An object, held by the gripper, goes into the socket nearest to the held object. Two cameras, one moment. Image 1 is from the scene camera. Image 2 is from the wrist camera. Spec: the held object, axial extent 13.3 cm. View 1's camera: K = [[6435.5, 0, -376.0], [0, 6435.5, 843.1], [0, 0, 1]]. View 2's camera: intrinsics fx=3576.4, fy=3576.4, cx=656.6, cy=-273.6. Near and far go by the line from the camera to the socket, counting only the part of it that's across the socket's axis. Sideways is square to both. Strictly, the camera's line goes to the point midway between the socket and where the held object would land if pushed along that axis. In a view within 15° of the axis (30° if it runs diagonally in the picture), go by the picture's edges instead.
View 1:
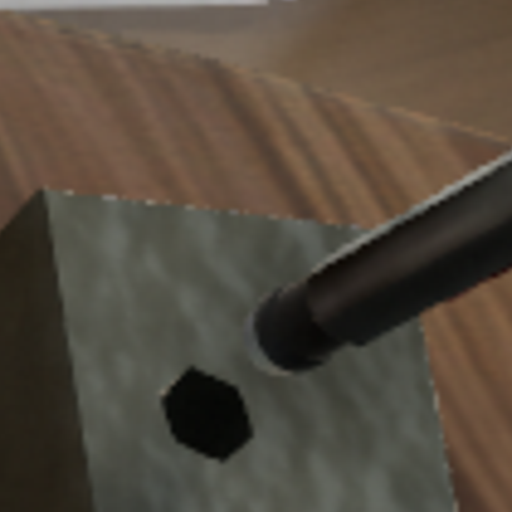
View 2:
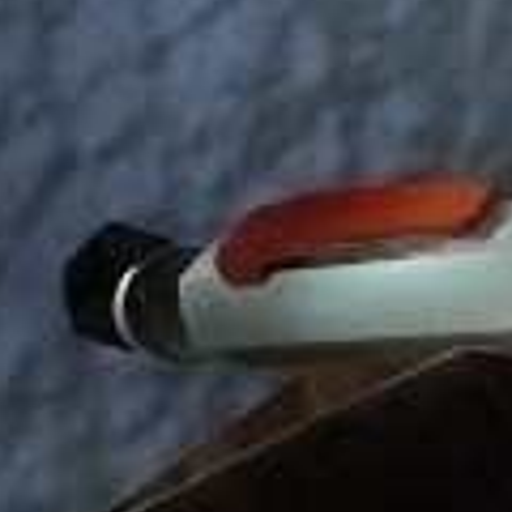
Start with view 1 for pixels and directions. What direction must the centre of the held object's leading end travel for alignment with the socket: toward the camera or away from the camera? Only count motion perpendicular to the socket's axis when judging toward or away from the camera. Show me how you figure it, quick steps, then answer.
View 1: leading end at (269, 343), socket at (206, 414)
View 2: leading end at (153, 307), socket at (122, 286)
Let g be the gap along the axis, d the offset away from view 1's camera, and s the offset to the right in view 1
s ≈ -0.5 mm
In view 1 it looks 8.3 mm out along the axis: 0.65 g + 0.76 d = 8.3
In view 2 it looks 2.5 mm out along the axis: 0.36 g - 0.93 d - 0.08 s = 2.5
Solving: g = 10.9 mm, d = 1.6 mm
Answer: Toward
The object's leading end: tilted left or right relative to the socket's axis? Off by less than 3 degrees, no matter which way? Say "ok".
Left
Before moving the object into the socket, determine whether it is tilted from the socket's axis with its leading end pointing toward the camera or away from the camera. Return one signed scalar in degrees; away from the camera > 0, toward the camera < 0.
+4
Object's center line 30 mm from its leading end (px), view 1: (467, 231)
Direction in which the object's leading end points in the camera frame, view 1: [-0.47, 0.25, 0.85]
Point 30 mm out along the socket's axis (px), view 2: (282, 342)
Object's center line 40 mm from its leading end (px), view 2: (454, 283)
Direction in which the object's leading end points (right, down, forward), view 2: [-0.56, 0.17, 0.81]
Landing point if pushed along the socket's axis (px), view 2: (100, 288)
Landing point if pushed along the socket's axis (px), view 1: (212, 401)
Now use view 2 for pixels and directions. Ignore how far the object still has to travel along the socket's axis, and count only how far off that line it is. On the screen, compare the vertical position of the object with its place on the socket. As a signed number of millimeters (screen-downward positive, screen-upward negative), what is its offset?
+0.7 mm
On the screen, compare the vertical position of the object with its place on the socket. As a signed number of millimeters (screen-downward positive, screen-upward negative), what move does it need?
-0.7 mm
